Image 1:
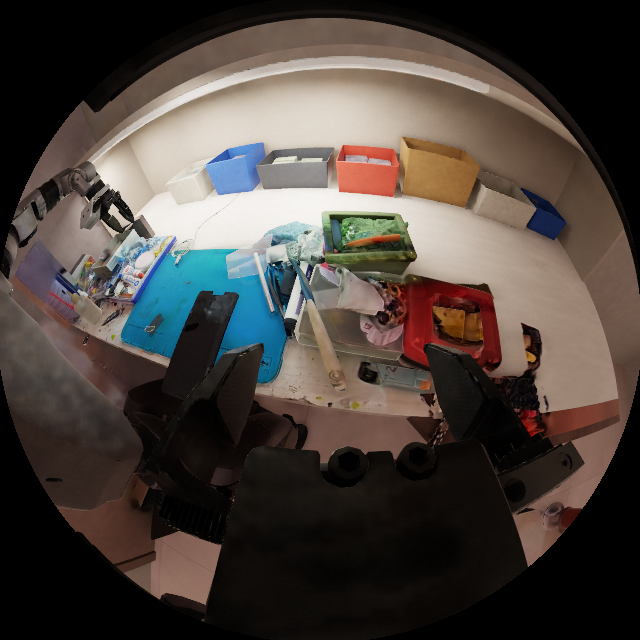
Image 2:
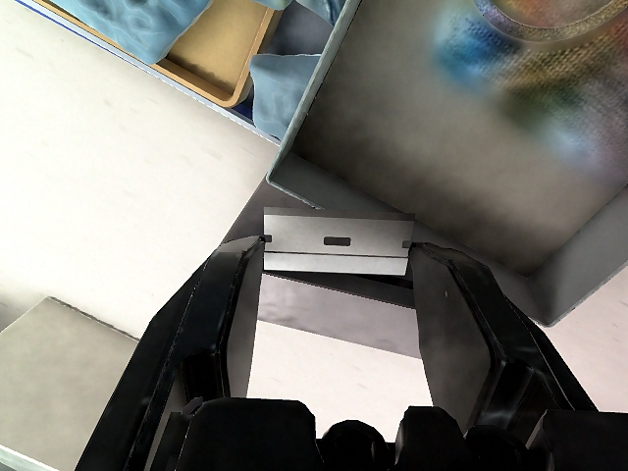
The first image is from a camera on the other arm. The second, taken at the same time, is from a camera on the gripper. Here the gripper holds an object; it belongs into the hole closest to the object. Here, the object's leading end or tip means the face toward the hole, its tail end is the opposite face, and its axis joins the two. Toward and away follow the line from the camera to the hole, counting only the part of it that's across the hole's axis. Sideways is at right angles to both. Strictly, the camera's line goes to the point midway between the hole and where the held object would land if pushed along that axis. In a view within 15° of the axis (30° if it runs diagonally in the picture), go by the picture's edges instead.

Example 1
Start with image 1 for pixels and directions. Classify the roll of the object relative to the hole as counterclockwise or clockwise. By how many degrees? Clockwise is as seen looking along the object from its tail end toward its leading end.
8° counterclockwise
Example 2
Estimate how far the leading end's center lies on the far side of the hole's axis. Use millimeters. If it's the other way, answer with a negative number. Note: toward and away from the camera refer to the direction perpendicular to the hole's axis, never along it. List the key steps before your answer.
Image 1: leading end at (129, 225), hole at (127, 228)
Image 2: leading end at (334, 272), hole at (387, 279)
Let g be the gap along the axis, d the offset away from image 1's camera, and s the offset to the right in image 1
s ≈ -0.7 mm
In image 1 it looks -9.5 mm out along the axis: 0.72 g + 0.69 d = -9.5
In image 2 it looks -14.2 mm across the axis (right is positive): 0.84 d - 0.54 s = -14.2
Solving: g = 3.4 mm, d = -17.4 mm
=> -17.4
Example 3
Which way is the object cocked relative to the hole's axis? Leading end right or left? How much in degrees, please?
3° left
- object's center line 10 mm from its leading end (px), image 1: (128, 227)
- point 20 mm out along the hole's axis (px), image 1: (124, 234)
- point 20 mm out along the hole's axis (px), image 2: (406, 222)
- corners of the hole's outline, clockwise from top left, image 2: (318, 259), (456, 291), (458, 300), (316, 267)
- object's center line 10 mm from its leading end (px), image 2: (337, 241)
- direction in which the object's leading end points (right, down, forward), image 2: [-0.05, 0.86, 0.51]
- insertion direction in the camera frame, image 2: [-0.17, 0.83, 0.53]
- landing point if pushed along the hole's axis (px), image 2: (332, 281)
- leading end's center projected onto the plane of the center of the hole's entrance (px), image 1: (130, 224)
